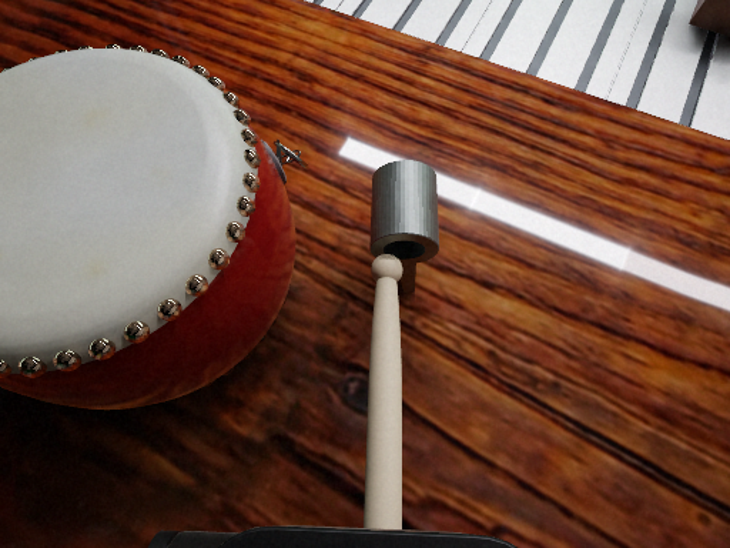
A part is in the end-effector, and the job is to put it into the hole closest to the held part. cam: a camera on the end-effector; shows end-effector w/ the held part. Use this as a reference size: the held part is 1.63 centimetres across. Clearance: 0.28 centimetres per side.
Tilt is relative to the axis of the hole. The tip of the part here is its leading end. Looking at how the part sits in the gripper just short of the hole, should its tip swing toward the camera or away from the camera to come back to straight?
Its tip should swing 5° toward the camera.

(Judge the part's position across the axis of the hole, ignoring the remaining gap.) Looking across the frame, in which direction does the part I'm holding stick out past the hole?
To the left.
